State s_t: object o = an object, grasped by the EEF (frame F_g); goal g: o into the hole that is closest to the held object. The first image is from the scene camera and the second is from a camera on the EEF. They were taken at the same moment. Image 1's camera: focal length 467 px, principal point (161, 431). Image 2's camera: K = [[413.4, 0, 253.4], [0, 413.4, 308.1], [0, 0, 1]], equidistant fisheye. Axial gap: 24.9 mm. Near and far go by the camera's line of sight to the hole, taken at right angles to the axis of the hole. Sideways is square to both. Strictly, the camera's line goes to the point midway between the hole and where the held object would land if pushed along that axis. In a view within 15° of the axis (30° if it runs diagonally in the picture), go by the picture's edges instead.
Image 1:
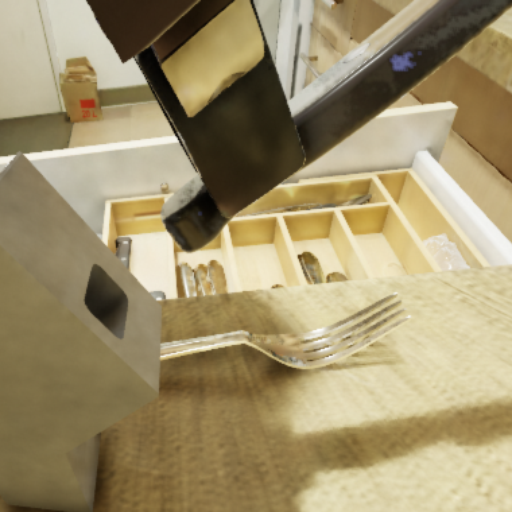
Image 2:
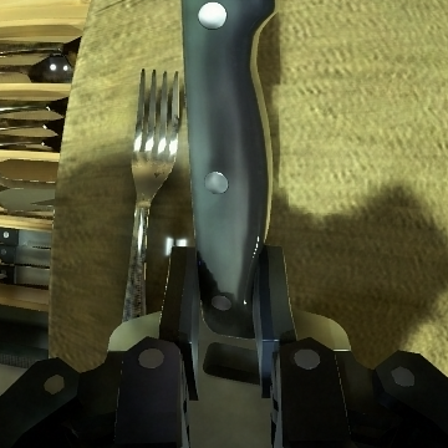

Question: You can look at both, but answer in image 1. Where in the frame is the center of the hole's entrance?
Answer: (107, 300)
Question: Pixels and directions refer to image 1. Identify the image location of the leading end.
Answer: (169, 234)
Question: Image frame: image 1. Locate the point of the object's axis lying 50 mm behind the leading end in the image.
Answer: (348, 96)
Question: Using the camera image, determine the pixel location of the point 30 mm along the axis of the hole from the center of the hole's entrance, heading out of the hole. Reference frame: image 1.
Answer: (192, 234)
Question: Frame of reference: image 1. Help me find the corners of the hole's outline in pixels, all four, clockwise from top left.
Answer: (93, 259), (129, 296), (123, 343), (82, 304)
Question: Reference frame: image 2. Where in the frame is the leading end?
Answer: (237, 328)
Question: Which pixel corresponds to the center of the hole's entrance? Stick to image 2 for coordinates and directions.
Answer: (237, 363)
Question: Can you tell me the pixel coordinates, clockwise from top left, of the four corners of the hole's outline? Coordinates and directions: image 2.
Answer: (209, 340), (272, 353), (267, 387), (200, 373)
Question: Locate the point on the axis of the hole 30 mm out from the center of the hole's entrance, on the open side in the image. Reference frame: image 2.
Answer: (248, 313)
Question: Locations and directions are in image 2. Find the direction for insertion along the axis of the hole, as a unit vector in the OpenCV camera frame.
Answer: [-0.14, 0.64, 0.75]
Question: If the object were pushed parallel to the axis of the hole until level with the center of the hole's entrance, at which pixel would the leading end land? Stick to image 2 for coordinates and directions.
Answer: (230, 368)
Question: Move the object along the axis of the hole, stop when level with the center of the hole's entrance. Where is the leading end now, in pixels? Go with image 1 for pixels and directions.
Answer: (101, 289)
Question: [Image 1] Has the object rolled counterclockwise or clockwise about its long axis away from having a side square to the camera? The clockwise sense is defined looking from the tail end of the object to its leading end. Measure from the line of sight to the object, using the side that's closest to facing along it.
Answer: counterclockwise
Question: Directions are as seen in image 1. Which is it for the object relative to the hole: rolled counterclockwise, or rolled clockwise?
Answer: clockwise
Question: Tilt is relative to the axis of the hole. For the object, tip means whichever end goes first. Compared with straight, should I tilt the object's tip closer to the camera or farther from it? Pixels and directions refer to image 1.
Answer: Farther from the camera.
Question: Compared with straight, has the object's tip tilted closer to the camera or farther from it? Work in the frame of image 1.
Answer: Closer to the camera.
